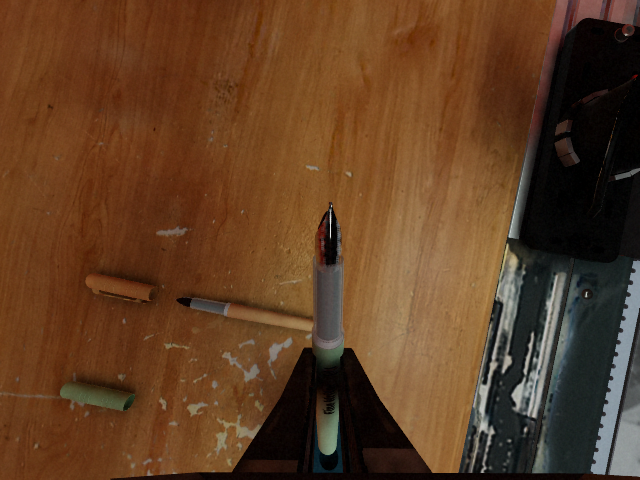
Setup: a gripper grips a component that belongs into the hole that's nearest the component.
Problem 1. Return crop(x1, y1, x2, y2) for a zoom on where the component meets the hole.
crop(260, 370, 370, 480)
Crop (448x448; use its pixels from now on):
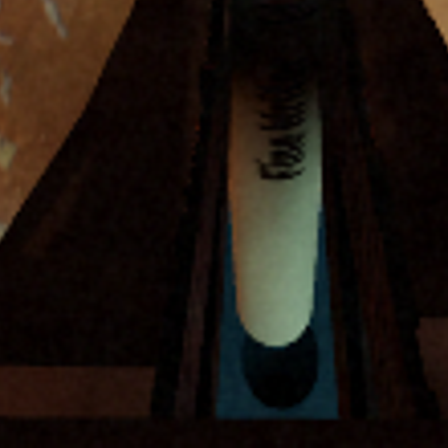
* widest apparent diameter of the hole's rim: 101 px
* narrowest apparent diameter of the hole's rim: 78 px
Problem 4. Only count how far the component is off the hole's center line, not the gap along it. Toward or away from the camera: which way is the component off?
Toward the camera
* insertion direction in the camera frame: [0.02, 0.85, 0.53]
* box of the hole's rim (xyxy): [241, 308, 319, 409]
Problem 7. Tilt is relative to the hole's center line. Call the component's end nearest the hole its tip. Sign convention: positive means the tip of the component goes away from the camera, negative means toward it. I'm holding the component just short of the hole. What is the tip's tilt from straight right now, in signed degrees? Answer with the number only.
-4
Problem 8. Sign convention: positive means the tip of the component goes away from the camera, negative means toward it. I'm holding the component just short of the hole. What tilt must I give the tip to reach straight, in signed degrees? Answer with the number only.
4
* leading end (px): (274,303)
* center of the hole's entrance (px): (280,357)
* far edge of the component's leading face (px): (274,259)
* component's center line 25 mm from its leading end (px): (275,194)
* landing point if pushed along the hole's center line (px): (274,375)
